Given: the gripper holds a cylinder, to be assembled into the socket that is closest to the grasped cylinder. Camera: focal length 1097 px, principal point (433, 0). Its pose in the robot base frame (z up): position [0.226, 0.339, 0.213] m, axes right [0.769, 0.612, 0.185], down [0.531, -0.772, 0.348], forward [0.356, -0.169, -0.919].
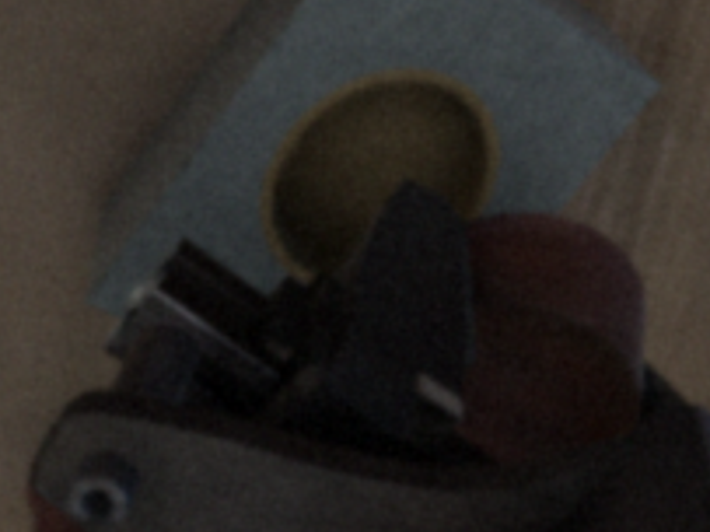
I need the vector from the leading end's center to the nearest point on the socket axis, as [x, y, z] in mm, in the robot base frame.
[-12.3, -8.3, 0.0]
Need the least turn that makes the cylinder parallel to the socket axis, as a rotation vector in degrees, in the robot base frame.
[-21, 12, 0]
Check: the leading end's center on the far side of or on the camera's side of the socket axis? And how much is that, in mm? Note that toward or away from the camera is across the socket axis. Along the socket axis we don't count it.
Far side, 5.4 mm
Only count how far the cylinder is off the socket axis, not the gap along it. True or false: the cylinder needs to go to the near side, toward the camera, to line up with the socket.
True
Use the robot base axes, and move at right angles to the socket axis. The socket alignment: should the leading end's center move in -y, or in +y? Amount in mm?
-y, 8.3 mm
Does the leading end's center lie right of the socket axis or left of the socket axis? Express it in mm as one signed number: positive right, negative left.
13.8
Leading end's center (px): (517, 310)
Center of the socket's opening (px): (381, 184)
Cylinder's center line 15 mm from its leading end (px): (501, 390)
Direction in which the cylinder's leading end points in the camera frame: [0.21, -0.49, 0.85]
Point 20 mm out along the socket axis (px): (399, 247)
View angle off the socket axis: 31°
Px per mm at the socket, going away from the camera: 4.9
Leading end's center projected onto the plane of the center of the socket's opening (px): (463, 182)
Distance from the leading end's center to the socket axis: 14.8 mm
